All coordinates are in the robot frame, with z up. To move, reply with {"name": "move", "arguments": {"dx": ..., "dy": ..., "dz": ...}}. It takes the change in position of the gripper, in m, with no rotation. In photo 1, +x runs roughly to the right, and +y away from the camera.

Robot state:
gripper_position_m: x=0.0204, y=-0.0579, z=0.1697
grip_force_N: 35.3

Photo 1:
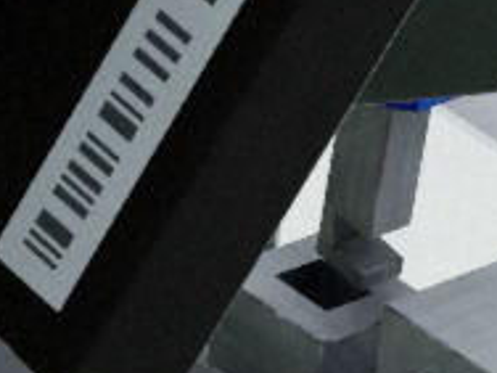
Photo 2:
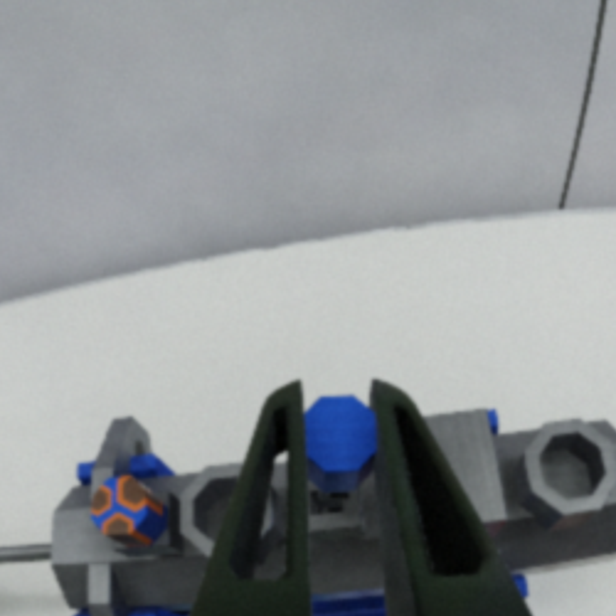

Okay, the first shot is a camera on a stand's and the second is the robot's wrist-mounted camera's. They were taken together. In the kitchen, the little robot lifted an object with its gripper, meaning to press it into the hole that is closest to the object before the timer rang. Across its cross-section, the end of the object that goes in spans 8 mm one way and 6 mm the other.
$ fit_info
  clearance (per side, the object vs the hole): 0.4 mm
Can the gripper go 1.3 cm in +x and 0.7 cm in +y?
{"name": "move", "arguments": {"dx": 0.0130, "dy": 0.0070, "dz": 0.0000}}
